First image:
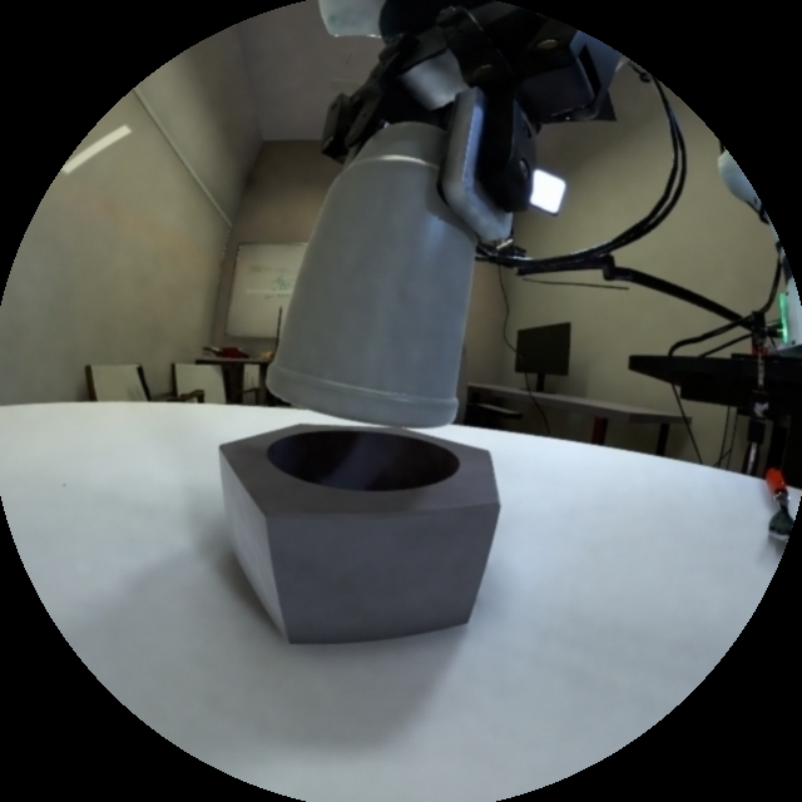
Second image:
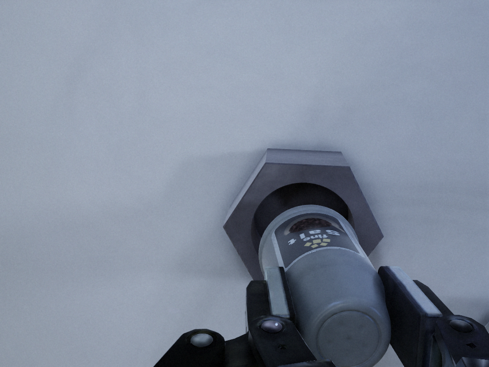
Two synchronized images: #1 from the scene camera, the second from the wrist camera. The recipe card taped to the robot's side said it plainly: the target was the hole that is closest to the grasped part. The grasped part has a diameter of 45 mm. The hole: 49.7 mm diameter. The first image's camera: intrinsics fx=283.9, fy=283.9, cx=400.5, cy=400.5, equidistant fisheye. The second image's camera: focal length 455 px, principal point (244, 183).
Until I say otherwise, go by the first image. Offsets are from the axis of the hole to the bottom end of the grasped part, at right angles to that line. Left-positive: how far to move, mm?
-2 mm
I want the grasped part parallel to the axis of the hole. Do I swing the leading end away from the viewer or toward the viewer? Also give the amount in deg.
Toward, 3°
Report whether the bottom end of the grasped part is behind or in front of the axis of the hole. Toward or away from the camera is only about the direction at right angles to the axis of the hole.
In front
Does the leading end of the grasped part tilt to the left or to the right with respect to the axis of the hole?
Left
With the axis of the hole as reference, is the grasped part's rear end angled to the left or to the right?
Right
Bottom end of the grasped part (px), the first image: (360, 401)
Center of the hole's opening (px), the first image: (363, 451)
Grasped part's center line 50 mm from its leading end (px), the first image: (403, 208)
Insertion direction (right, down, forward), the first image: [-0.08, 0.99, 0.10]
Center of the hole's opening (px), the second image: (302, 232)
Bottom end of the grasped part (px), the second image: (307, 251)
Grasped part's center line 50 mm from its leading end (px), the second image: (332, 305)
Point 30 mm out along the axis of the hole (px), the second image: (305, 259)
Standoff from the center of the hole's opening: 14 mm
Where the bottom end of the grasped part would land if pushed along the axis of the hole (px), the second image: (306, 239)
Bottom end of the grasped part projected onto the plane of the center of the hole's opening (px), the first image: (357, 455)
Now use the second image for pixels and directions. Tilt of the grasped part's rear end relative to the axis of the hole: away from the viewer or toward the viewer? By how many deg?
Toward, 2°
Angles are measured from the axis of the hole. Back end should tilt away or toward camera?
away
